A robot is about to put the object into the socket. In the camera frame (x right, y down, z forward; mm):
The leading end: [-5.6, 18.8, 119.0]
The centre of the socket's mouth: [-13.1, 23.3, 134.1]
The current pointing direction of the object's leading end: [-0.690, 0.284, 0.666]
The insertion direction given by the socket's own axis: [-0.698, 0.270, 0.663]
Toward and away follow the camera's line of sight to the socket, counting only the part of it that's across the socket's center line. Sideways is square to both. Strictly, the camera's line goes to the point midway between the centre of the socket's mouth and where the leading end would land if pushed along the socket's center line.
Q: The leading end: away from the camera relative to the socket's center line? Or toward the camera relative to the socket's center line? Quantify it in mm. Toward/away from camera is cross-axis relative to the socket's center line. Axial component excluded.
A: toward, 6 mm

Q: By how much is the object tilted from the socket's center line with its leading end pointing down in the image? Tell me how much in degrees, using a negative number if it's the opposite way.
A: 1

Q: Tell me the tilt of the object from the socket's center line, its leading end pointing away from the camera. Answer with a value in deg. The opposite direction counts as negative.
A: 0
